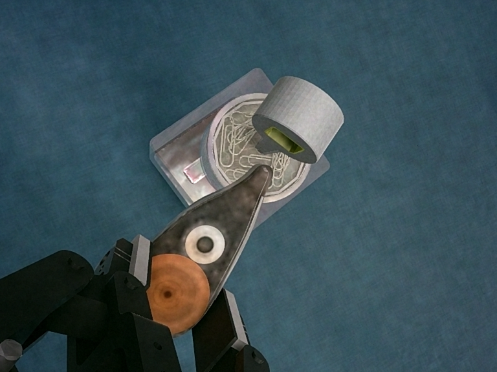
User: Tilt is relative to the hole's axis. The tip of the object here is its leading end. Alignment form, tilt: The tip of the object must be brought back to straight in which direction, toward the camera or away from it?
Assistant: The tip must be brought back 8° away from the camera.
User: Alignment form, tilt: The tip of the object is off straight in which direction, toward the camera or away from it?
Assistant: The tip is off straight by 8° toward the camera.
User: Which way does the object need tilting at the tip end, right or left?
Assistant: Left
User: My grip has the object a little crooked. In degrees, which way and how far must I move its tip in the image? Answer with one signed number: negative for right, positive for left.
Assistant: 4°
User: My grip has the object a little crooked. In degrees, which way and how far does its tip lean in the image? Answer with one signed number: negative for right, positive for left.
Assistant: -4°
